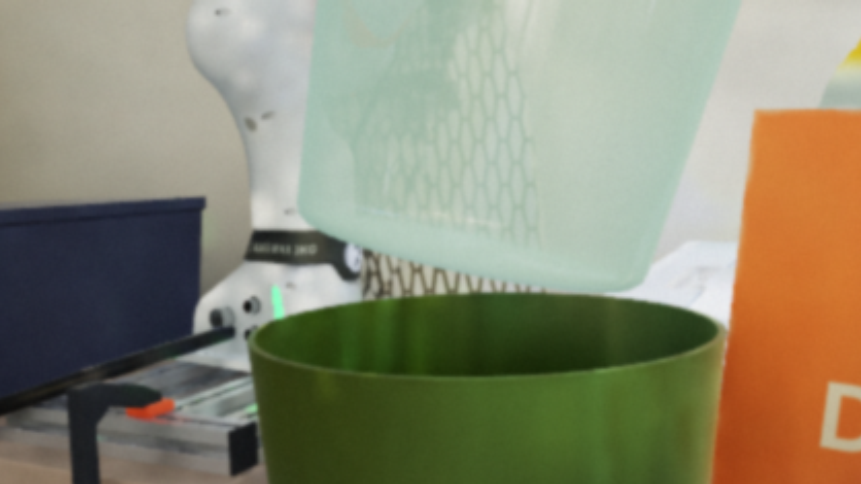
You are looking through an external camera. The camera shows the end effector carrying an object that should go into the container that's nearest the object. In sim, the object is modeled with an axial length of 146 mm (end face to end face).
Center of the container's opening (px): [479, 326]
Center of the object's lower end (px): [466, 251]
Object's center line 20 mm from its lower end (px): [494, 120]
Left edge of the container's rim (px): [258, 332]
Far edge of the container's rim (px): [477, 294]
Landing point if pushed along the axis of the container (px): [468, 341]
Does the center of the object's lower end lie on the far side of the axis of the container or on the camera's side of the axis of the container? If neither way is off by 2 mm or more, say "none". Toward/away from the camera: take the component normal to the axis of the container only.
Camera's side
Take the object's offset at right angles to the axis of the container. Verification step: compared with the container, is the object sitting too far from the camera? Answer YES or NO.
NO
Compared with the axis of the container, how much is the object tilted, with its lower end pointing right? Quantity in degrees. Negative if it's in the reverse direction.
-14
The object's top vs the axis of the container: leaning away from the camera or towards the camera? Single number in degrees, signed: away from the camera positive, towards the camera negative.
-1
